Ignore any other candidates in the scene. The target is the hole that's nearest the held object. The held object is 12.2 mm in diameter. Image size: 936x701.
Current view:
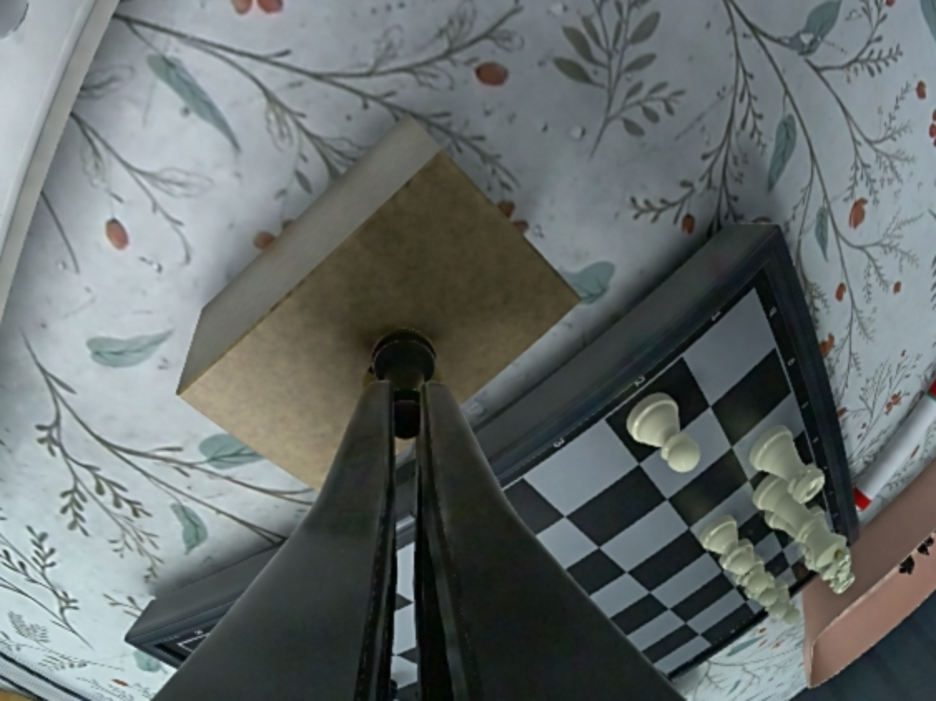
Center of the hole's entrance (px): (402, 384)
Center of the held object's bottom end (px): (403, 354)
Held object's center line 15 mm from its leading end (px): (405, 400)
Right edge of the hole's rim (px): (442, 373)
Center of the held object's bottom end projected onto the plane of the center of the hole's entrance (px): (403, 352)
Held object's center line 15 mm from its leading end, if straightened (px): (417, 400)
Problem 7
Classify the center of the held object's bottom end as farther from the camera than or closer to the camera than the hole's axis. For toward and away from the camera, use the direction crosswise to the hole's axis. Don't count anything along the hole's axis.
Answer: Closer
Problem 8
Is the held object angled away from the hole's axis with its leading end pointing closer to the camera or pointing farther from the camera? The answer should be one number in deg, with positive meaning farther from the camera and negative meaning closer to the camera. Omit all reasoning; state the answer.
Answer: 3
